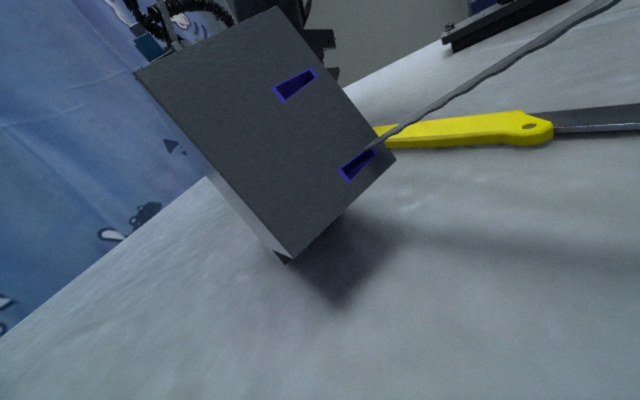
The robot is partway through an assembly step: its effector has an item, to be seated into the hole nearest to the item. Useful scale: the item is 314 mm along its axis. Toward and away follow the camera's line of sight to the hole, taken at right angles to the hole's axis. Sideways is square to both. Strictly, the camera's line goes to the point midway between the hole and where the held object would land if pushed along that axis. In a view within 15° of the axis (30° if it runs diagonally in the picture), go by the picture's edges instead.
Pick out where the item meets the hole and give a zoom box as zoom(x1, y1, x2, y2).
zoom(310, 70, 450, 210)
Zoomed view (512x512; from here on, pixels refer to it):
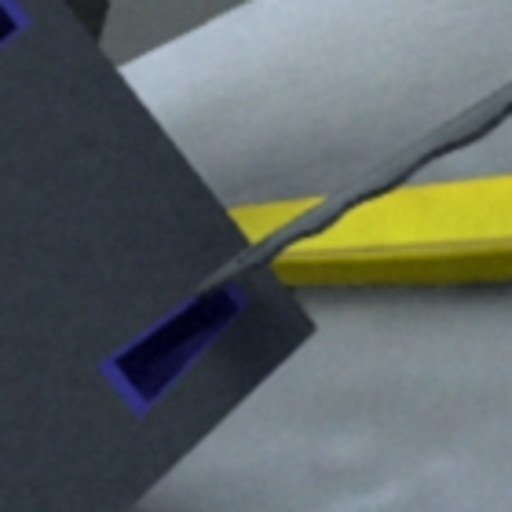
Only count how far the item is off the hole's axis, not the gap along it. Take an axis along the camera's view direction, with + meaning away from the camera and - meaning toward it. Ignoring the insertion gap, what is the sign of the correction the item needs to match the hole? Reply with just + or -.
-
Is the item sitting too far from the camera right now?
Yes
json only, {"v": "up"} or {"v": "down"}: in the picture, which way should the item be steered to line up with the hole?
{"v": "down"}
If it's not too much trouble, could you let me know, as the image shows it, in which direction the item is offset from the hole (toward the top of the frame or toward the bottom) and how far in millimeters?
Toward the top of the frame, 3.4 mm
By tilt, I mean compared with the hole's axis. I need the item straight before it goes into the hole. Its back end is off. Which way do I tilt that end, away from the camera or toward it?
Toward the camera.
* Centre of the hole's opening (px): (183, 341)
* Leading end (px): (205, 285)
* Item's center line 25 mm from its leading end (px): (431, 145)
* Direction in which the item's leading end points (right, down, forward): [-0.48, 0.21, 0.85]
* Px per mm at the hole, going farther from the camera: 9.0
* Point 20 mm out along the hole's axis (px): (312, 262)
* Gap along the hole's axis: 0.6 mm
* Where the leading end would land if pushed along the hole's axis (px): (201, 287)
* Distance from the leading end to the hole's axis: 6.1 mm
